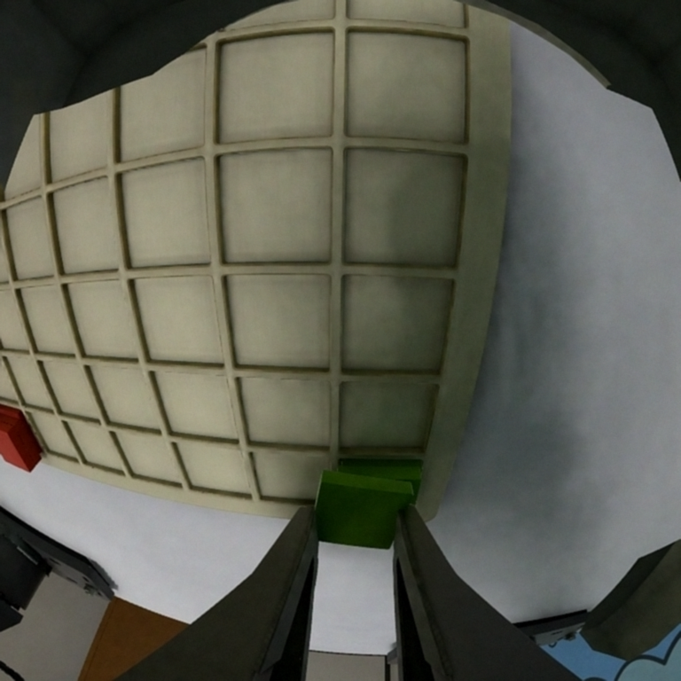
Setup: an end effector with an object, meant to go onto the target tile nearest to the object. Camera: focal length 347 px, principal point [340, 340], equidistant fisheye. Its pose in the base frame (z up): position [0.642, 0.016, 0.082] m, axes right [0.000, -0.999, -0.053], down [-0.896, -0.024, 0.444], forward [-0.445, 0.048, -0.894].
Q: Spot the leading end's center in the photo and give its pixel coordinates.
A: [358, 507]
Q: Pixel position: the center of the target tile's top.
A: [376, 504]
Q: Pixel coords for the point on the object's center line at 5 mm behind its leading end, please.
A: [358, 519]
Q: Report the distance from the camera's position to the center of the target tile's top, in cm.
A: 11.3 cm
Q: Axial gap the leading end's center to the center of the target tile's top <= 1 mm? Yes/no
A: No
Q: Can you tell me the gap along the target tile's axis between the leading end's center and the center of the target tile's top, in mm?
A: 5
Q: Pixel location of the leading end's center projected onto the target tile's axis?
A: [376, 517]
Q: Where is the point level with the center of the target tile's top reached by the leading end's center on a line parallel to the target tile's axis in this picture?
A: [358, 493]
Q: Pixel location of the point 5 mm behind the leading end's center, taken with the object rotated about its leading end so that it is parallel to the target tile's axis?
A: [357, 520]
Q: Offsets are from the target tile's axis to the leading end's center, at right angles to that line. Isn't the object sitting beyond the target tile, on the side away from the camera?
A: No
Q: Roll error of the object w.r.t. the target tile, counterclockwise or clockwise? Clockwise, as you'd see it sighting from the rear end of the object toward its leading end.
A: Clockwise
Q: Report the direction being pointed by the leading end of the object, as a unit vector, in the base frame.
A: [-0.15, 0.01, -0.99]
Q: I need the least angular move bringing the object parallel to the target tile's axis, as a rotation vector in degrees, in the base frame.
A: [-1, -9, 0]
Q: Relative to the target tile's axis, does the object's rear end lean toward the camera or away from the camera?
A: Toward
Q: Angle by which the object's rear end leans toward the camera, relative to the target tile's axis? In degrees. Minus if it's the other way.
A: +9
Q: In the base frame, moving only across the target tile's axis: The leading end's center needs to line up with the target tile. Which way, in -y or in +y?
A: -y
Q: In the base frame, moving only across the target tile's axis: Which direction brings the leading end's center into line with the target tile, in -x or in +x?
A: -x
